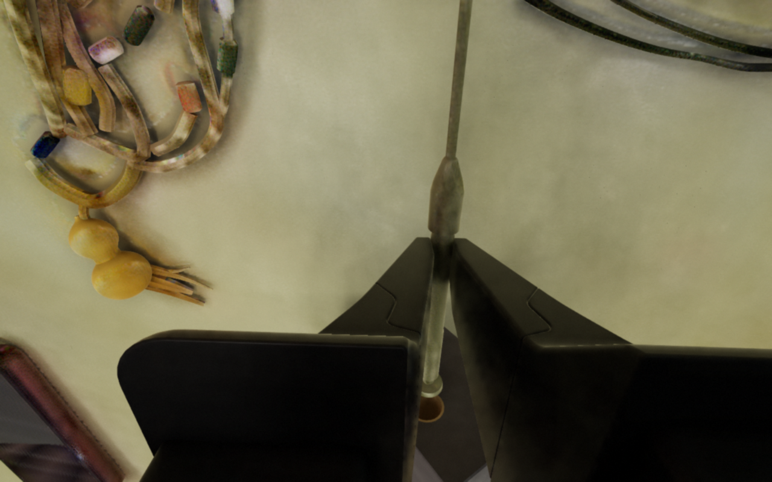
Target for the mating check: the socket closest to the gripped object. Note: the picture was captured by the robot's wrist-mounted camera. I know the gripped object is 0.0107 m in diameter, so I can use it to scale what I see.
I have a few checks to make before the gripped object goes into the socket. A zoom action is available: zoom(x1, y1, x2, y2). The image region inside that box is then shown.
zoom(340, 310, 490, 460)
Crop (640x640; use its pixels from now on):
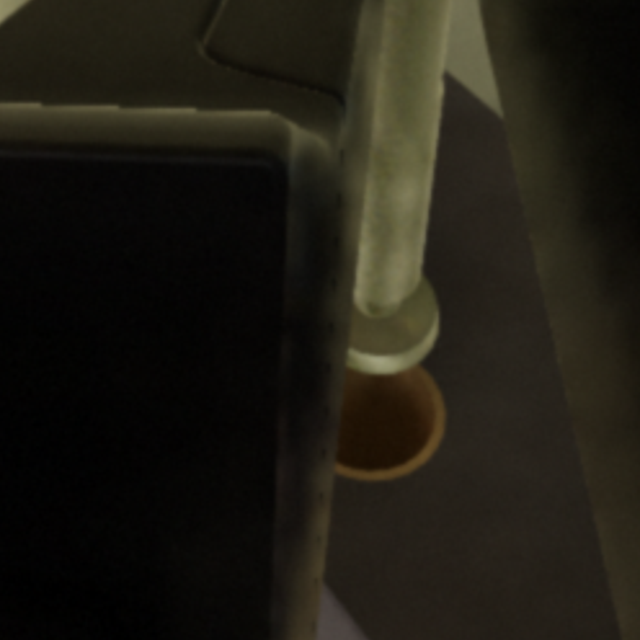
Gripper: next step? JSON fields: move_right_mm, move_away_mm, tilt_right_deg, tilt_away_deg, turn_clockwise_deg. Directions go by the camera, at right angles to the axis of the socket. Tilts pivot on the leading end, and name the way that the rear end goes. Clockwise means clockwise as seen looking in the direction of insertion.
{"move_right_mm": -0.1, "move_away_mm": 1.5, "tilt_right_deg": 0, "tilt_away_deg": 5, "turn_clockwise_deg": 0}
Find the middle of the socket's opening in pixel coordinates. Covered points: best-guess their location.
(365, 408)
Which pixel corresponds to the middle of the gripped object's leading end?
(373, 330)
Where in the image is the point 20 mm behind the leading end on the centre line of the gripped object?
(389, 178)
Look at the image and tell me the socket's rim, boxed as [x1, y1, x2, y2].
[296, 349, 435, 471]
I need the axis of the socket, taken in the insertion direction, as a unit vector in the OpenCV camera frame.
[0.00, 0.86, 0.50]
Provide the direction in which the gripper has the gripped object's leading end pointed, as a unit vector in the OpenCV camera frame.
[0.00, 0.82, 0.57]
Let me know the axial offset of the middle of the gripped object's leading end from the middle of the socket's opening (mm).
12.5
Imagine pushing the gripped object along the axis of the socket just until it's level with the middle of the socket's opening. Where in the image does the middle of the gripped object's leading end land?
(365, 423)
